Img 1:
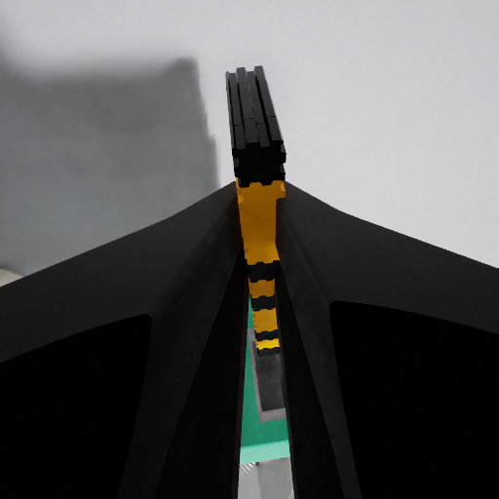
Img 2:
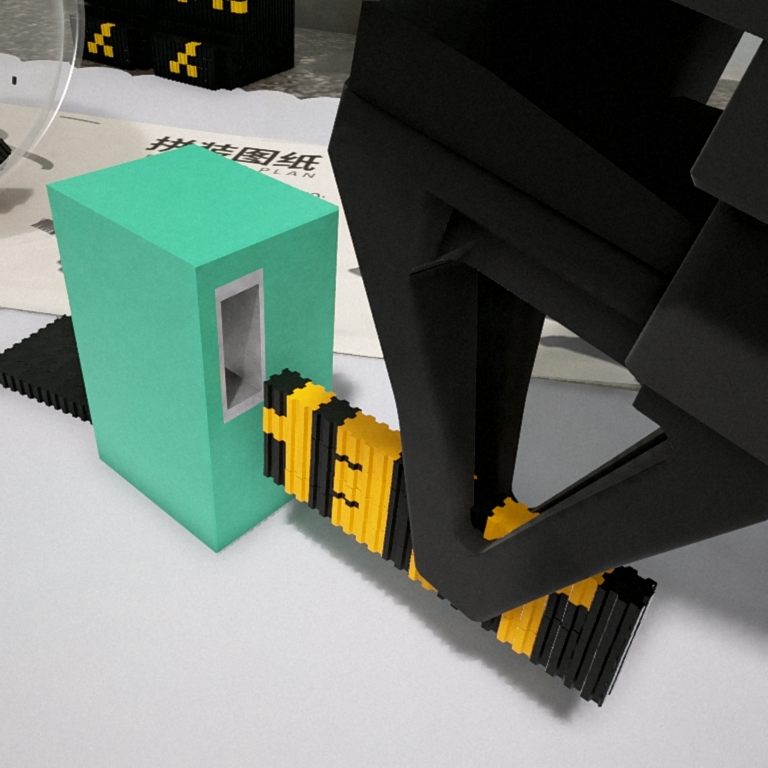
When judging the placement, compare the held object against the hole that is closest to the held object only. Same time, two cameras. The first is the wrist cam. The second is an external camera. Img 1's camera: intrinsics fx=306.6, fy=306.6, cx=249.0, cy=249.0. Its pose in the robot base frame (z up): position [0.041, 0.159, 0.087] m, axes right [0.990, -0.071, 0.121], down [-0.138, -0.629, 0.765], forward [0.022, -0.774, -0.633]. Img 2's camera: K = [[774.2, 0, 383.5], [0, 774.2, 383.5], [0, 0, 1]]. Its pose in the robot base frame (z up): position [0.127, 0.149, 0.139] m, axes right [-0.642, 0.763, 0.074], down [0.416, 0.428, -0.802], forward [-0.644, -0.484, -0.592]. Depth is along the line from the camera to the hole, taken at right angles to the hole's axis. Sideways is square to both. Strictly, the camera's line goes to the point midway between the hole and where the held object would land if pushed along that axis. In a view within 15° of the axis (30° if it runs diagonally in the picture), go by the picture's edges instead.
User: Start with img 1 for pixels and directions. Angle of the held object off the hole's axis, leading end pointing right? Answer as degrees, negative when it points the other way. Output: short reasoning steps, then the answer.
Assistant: Leading end at (264, 322)
50 mm back along its center line: (259, 223)
If it were straight, that would be at (257, 221)
The difference has a component of 2.0 px right
At about 4.59 px/mm, that's 2.0 / 4.59 = 0.4 mm
Its rear end leans asin(0.4 / 50) = 0° that way
Answer: 0
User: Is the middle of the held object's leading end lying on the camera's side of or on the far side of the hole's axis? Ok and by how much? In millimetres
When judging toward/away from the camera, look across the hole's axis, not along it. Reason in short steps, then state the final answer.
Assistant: Img 1: leading end at (264, 322), hole at (269, 368)
Img 2: leading end at (273, 421), hole at (242, 348)
Let g be the gap along the axis, d the offset away from img 1's camera, and s the offset to the right in img 1
s ≈ -0.3 mm
In img 1 it looks 14.9 mm out along the axis: 0.31 g + 0.95 d = 14.9
In img 2 it looks 12.7 mm out along the axis: 0.78 g + 0.41 d - 0.48 s = 12.7
Solving: g = 9.5 mm, d = 12.6 mm
Answer: 12.6 mm to the far side
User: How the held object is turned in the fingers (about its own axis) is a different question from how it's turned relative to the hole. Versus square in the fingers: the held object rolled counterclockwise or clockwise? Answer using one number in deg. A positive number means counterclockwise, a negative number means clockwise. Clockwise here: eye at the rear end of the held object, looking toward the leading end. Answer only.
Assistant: 5
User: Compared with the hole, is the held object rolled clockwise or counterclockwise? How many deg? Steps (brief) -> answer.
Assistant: Across its leading end, its midline runs from (255, 323) to (274, 321)
Matched to the hole, that would run from (255, 324) to (274, 321)
So it's rolled about 2° clockwise
Answer: 2° clockwise
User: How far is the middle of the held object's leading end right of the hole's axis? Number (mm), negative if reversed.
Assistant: -0.3
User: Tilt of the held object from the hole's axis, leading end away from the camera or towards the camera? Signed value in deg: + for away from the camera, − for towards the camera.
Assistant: 1
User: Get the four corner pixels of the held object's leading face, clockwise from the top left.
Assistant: (252, 294), (270, 292), (279, 354), (258, 357)
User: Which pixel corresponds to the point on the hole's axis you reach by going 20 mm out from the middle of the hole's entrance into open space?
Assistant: (267, 346)
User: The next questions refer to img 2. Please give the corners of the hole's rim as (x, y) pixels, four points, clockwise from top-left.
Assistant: (220, 300), (259, 283), (261, 390), (227, 410)
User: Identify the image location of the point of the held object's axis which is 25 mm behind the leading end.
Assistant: (367, 482)
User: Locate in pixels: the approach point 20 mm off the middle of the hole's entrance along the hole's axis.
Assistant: (316, 393)
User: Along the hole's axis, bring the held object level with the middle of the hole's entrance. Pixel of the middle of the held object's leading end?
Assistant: (241, 401)
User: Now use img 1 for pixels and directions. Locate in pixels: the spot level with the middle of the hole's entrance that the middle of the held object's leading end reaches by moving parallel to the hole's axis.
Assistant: (265, 334)
